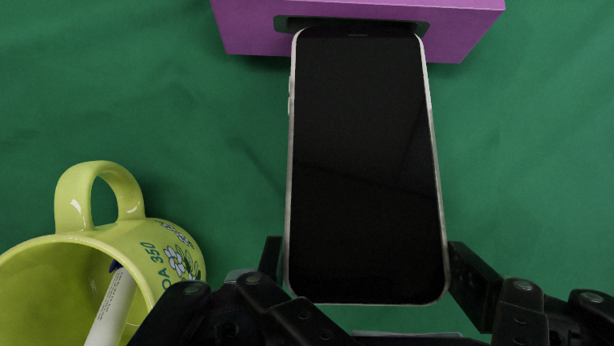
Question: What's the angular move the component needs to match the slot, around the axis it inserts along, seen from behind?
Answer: 2 degrees clockwise
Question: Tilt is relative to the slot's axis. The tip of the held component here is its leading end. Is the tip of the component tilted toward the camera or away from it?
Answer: away
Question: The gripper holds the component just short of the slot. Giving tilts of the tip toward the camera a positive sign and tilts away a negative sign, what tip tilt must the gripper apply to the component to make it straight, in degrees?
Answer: +5°
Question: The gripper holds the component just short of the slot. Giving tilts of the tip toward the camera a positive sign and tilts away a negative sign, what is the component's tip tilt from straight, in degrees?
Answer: -5°
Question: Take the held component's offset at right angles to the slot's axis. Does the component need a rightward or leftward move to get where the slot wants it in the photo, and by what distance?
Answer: Leftward, 3 mm
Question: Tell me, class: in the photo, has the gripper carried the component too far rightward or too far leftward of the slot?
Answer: It has carried it too far rightward.
